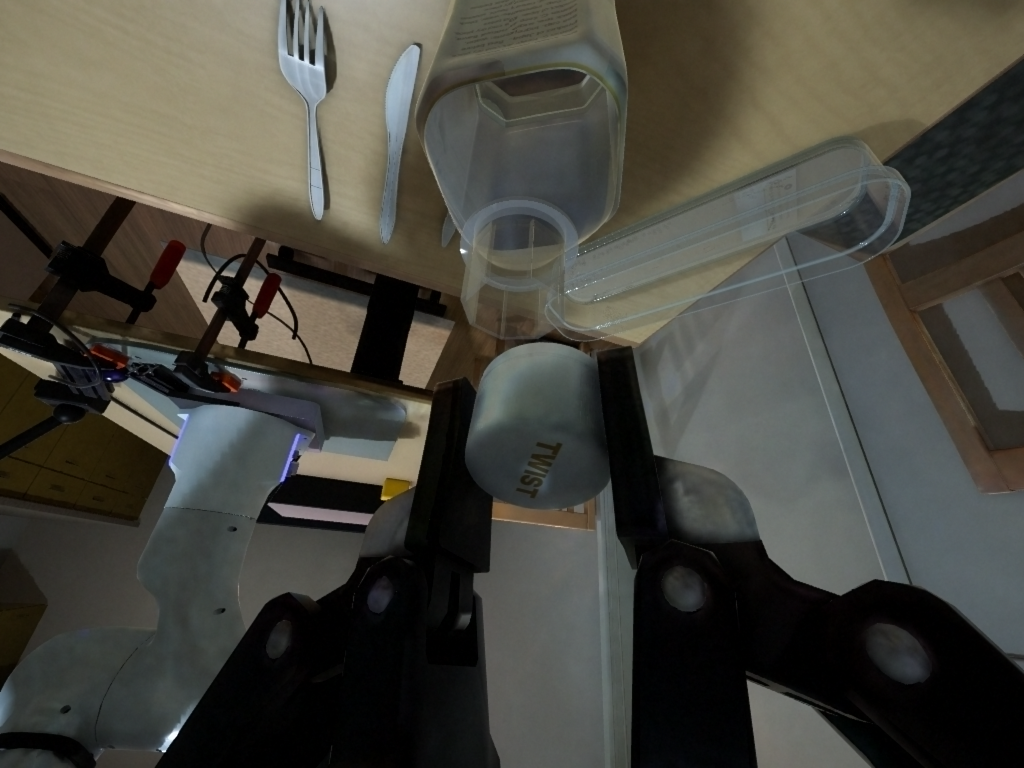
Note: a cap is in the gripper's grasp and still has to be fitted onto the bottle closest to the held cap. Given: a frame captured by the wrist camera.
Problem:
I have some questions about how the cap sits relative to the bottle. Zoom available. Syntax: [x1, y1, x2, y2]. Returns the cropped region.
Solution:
[350, 240, 690, 580]
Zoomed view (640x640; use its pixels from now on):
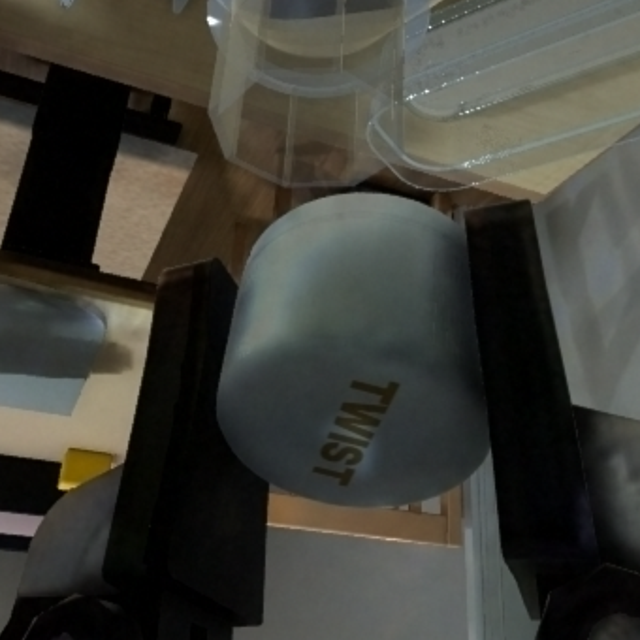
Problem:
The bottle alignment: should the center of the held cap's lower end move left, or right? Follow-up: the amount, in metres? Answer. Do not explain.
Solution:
Left, 0.0083 m
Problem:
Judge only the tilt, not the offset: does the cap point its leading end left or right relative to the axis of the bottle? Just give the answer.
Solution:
Right
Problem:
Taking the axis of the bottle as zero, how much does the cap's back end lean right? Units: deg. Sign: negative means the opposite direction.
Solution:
-4
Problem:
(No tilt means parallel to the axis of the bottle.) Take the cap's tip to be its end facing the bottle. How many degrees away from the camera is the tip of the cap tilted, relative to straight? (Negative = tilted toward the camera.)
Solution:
23°
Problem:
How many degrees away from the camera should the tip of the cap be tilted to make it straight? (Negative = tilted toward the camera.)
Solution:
-23°
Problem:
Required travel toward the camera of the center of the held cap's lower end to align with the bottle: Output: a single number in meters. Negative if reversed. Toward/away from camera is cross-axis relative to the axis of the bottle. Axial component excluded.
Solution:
0.0068
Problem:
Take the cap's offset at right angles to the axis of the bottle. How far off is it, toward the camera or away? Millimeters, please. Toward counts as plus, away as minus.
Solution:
-6.8 mm
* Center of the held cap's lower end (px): (364, 296)
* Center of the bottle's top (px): (308, 135)
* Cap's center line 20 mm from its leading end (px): (351, 422)
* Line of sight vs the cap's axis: 42°
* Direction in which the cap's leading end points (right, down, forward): [0.13, -0.64, 0.75]
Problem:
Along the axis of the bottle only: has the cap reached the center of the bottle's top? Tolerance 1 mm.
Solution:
No
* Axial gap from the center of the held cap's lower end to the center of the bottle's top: 0.0198 m
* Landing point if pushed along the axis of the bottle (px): (368, 167)
